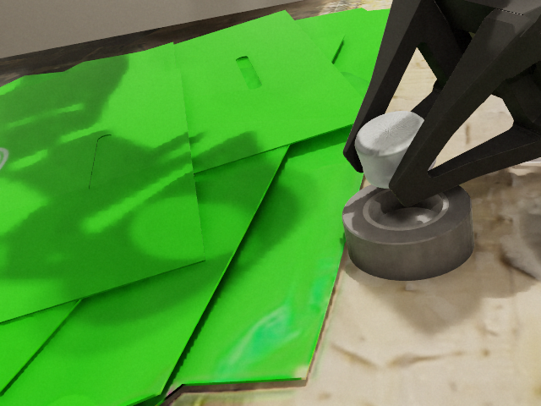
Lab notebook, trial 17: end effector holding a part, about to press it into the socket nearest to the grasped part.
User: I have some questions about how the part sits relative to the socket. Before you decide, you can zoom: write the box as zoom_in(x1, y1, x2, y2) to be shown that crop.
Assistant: zoom_in(290, 60, 480, 250)
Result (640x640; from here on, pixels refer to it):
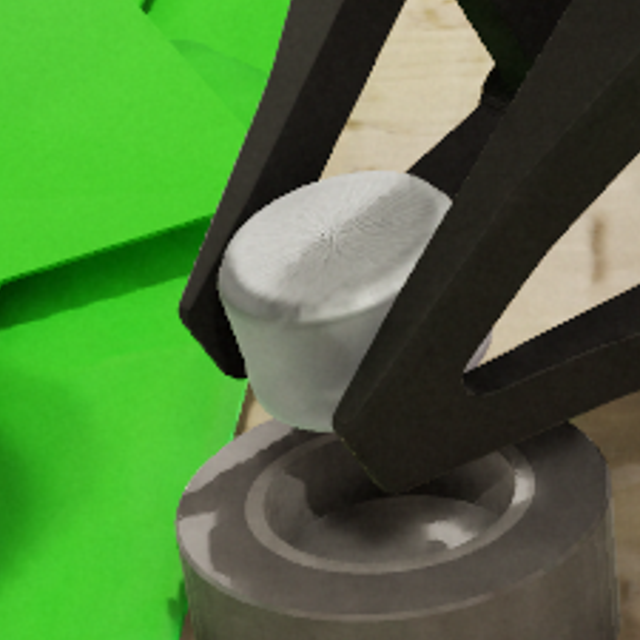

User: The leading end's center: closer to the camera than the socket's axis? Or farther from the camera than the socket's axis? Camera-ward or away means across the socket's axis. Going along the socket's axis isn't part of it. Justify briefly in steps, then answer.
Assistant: Leading end at (370, 351), socket at (387, 492)
Gap along the axis ≈ 18.5 mm
Pushed straight in, it lands at (386, 473)
Its miss has a component of 19.1 px farther from the camera
Scale that way ≈ 3.99 px/mm
Offset = 19.1 / 3.99 = 4.8 mm
=> farther

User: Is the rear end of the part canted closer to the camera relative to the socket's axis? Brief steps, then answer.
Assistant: Leading end at (370, 351)
10 mm back along its center line: (349, 289)
If it were straight, that would be at (361, 281)
The difference has a component of 4.4 px closer to the camera
At about 3.59 px/mm, that's 4.4 / 3.59 = 1.2 mm
Its rear end leans asin(1.2 / 10) = 7° that way, so its leading end points farther from the camera
=> yes

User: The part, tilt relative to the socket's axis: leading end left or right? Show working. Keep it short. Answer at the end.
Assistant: Leading end at (370, 351)
10 mm back along its center line: (349, 289)
If it were straight, that would be at (361, 281)
The difference has a component of 13.3 px left
At about 8.09 px/mm, that's 13.3 / 8.09 = 1.6 mm
Its rear end leans asin(1.6 / 10) = 9° that way, so its leading end points right
=> right
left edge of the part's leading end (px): (252, 383)
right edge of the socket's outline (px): (515, 477)
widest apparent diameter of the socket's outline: 254 px
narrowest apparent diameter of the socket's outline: 131 px
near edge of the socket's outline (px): (396, 561)
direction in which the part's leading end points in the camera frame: [0.37, 0.74, 0.55]
